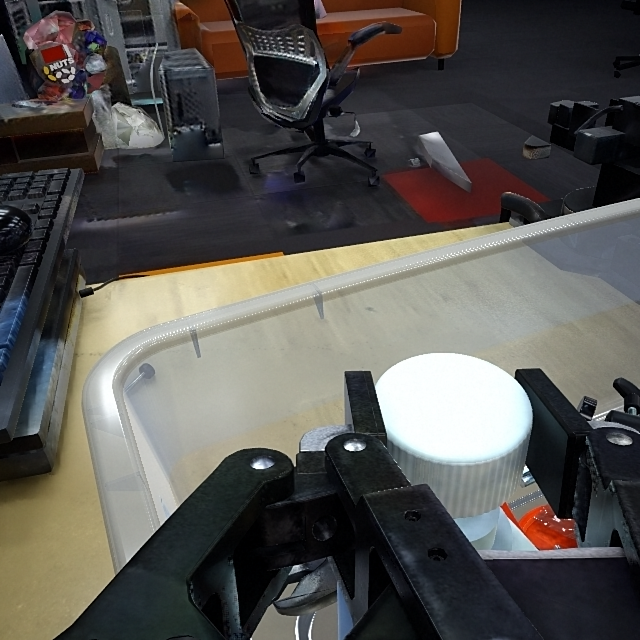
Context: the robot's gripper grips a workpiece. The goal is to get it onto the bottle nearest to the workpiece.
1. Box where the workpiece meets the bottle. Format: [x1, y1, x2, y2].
[350, 340, 600, 590]
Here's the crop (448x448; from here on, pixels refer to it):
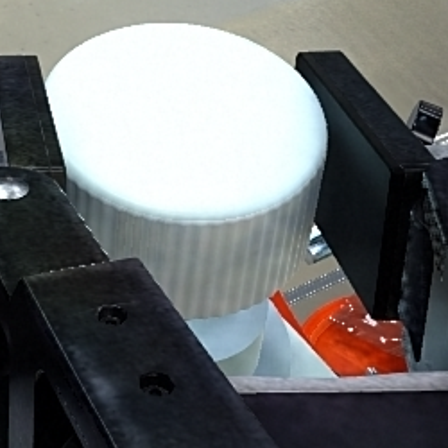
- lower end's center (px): [170, 207]
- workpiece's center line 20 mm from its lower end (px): [179, 110]
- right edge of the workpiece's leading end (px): [310, 230]
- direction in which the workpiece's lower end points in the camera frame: [0.05, 0.81, 0.59]
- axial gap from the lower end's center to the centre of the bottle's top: 0.023 m
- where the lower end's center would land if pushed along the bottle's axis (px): [158, 307]
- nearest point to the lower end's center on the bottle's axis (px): [193, 191]
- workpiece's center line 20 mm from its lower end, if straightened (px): [181, 106]
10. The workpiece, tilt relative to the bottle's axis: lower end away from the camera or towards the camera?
away
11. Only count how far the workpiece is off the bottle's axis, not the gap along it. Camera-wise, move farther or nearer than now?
Farther
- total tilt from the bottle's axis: 3 degrees
